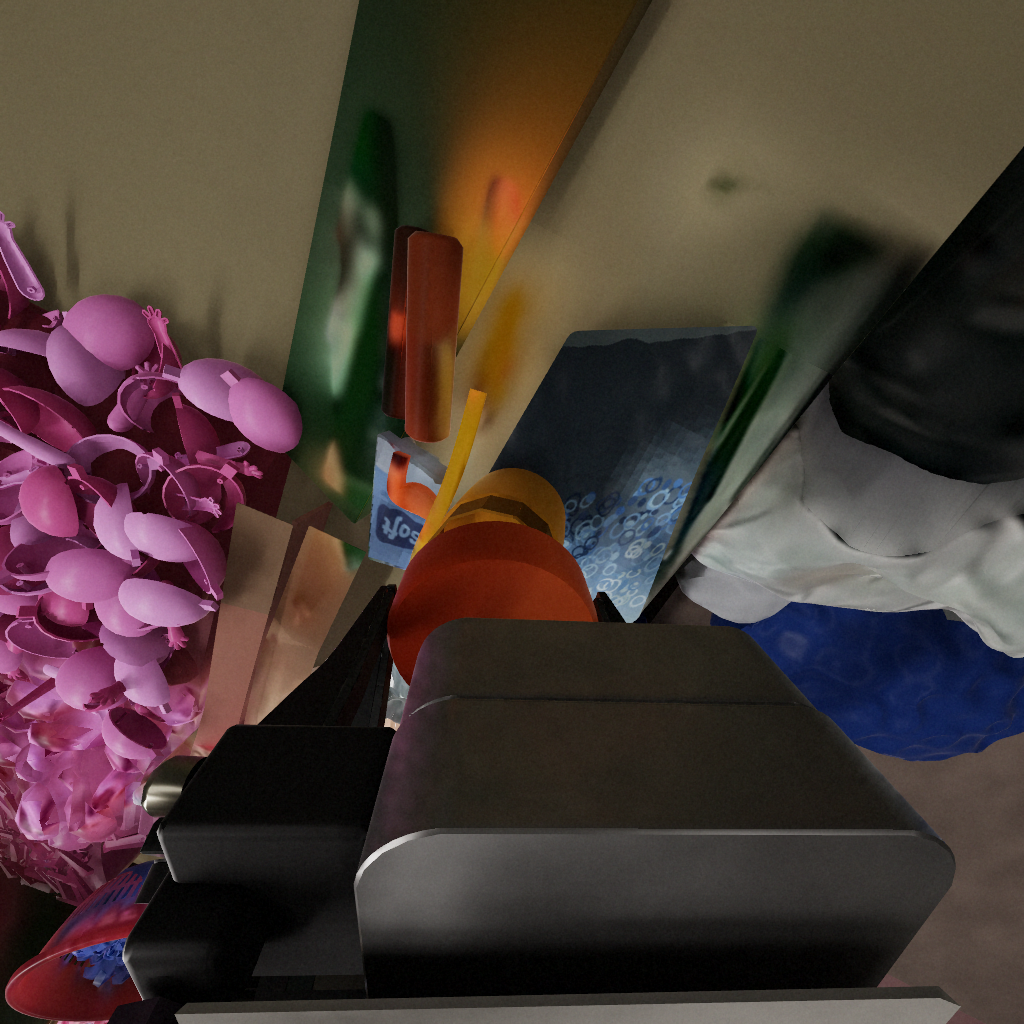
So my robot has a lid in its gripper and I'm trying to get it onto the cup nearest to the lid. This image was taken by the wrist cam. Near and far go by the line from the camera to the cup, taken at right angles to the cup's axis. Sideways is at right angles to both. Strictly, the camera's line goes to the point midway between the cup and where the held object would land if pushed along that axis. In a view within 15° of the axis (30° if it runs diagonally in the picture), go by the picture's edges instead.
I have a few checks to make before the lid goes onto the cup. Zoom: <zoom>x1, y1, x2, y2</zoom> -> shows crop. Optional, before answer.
<zoom>290, 350, 660, 720</zoom>
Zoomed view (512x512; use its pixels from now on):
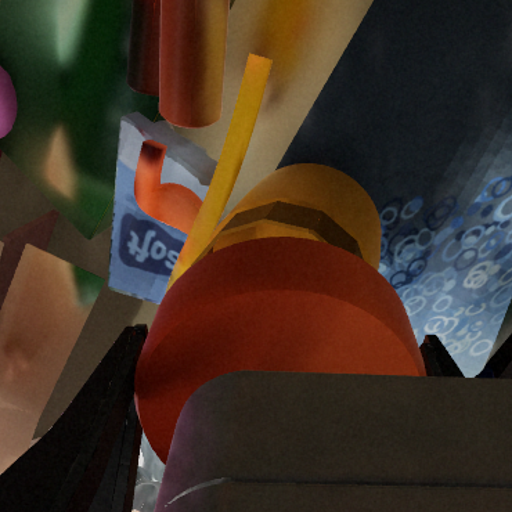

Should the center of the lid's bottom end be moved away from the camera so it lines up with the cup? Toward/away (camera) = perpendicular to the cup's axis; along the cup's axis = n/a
yes

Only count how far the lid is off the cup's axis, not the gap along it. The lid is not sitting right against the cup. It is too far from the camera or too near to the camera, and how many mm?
Too near to the camera, by 11 mm.

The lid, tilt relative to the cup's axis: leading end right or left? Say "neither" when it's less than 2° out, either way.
left

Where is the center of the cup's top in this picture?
(274, 307)

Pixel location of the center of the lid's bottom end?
(282, 351)

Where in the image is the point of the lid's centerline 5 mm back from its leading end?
(282, 362)

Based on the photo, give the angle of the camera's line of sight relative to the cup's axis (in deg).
30

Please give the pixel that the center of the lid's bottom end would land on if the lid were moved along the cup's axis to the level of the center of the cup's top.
(305, 290)

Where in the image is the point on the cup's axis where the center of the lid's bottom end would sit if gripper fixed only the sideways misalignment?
(244, 370)
